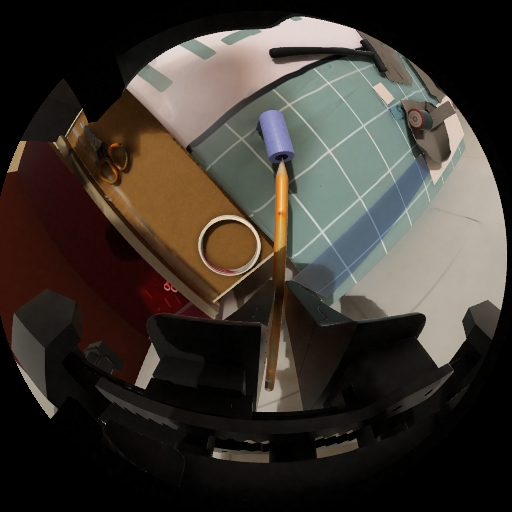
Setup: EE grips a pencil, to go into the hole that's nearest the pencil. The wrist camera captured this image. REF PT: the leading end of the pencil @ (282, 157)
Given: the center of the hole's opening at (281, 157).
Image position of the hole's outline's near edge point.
(281, 154)

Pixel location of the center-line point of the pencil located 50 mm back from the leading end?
(280, 235)

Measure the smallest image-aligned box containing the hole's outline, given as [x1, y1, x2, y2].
[275, 154, 288, 160]

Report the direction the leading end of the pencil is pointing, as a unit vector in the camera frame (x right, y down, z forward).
[0.04, -1.00, -0.09]

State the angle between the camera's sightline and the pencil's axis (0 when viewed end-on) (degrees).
63°

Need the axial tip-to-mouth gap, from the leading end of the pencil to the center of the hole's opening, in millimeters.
1.6 mm

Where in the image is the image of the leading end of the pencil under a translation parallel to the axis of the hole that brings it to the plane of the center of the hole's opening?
(281, 155)

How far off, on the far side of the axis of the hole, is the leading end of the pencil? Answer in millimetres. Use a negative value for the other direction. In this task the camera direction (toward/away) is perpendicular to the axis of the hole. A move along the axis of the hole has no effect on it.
-3.4

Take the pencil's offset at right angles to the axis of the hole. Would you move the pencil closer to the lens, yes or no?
No
